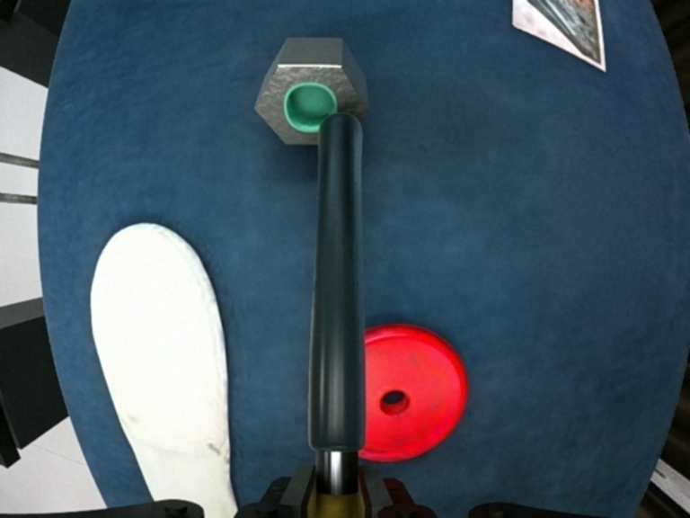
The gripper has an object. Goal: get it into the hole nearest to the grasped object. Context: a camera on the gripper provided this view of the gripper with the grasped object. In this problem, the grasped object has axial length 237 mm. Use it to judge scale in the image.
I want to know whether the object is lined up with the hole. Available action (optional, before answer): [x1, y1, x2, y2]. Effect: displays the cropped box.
[200, 70, 520, 390]
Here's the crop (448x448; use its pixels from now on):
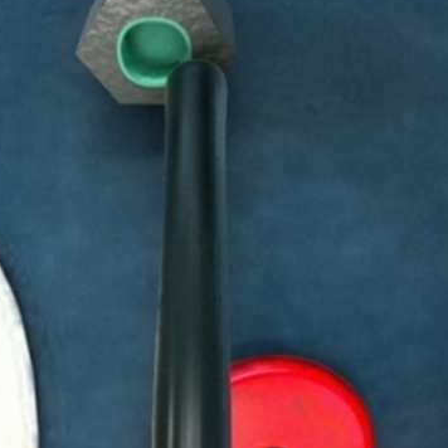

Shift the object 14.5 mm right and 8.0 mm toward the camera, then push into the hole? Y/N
No. That move goes the wrong way. Move the object 14.5 mm left and 8.0 mm toward the camera. Then push it straight in.
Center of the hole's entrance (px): (154, 53)
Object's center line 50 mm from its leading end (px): (194, 205)
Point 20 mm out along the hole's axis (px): (149, 92)
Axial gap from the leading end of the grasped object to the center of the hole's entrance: 4.3 mm
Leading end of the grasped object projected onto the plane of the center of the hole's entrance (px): (196, 75)
